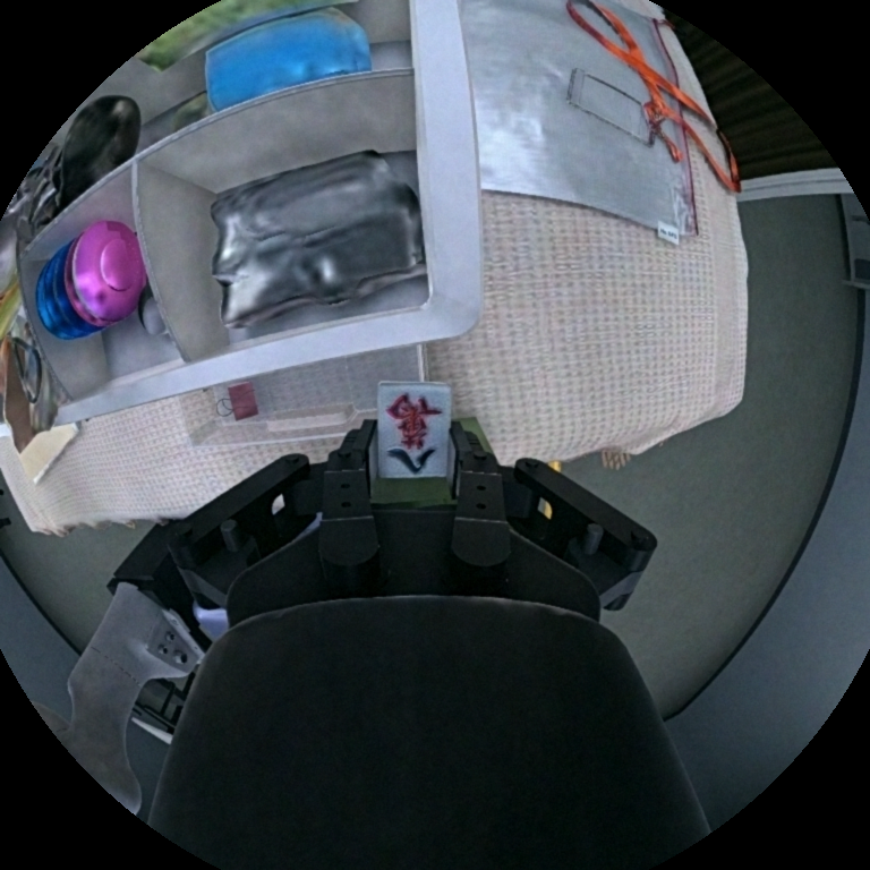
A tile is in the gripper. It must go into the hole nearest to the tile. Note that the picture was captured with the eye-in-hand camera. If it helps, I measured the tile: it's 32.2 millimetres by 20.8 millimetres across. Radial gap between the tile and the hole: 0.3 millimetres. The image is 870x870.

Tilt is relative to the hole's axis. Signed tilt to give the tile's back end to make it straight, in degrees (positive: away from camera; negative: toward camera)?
-11°
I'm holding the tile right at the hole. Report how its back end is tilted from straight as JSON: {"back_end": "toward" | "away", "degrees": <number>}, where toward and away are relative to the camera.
{"back_end": "away", "degrees": 11}
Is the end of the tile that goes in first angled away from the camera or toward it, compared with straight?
toward
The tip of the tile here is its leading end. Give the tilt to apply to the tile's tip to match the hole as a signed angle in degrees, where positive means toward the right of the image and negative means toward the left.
+8°
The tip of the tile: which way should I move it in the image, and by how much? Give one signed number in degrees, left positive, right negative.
-8°
